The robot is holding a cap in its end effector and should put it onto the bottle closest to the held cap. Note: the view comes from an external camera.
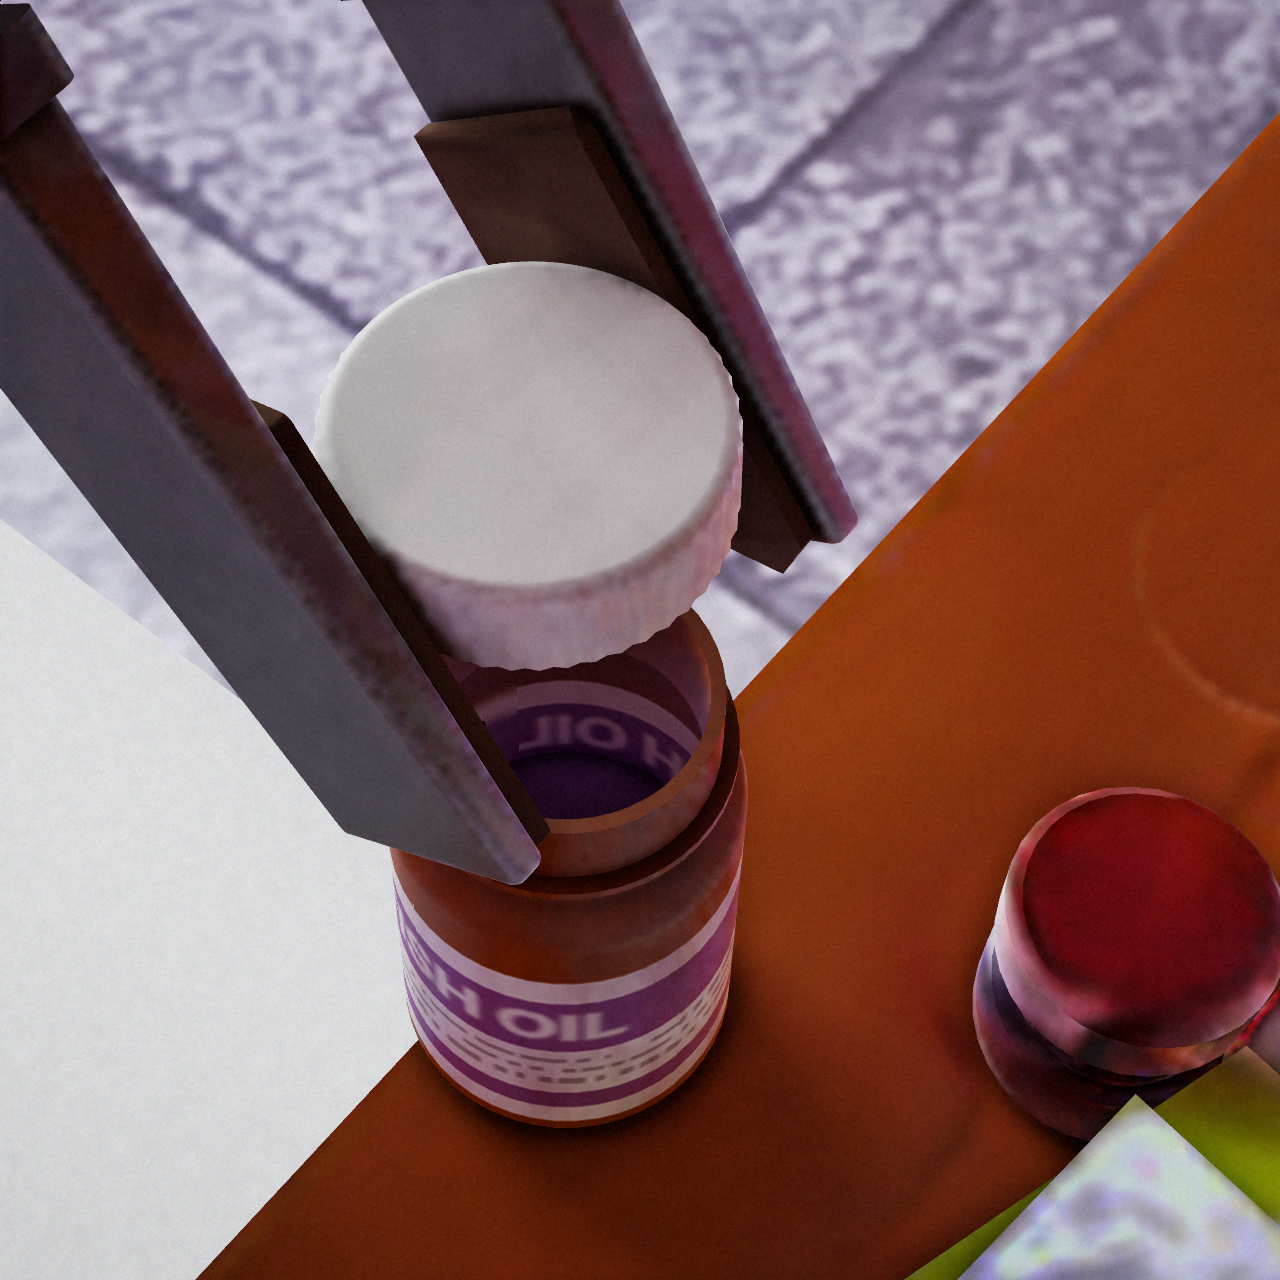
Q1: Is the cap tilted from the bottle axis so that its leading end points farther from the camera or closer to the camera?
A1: Closer
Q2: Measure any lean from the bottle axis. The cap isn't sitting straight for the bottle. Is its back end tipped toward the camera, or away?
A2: Away
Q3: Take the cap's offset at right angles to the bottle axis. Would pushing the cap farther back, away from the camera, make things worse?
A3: Yes
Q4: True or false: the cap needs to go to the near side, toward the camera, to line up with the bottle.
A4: True
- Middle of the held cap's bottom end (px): (531, 494)
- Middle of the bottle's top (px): (565, 690)
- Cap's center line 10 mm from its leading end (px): (527, 426)
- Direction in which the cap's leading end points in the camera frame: [0.00, 0.54, 0.84]
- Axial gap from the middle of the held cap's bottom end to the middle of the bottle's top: 30 mm
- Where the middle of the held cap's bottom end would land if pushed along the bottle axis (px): (535, 669)
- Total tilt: 2.3°
